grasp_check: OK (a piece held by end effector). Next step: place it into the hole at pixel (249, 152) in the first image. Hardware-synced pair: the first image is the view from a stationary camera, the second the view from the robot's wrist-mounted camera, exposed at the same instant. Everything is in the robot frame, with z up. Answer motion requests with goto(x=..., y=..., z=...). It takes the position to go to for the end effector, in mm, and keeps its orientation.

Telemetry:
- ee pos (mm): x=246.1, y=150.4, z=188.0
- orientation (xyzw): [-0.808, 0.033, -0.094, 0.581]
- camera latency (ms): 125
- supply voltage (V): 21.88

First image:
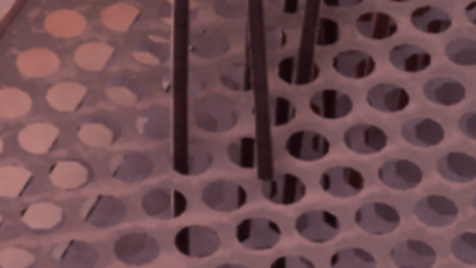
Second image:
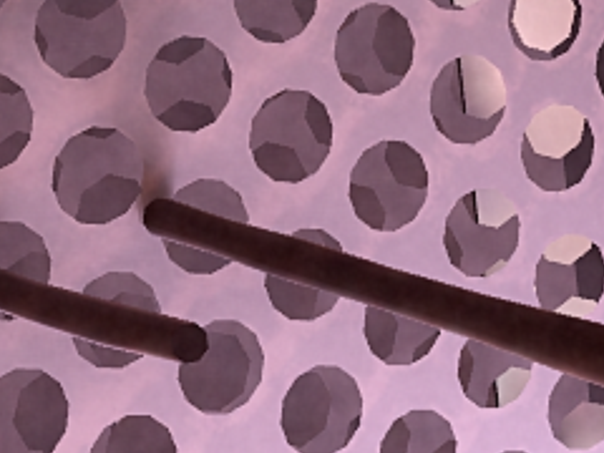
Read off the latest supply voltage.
21.88 V

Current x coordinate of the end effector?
246.1 mm
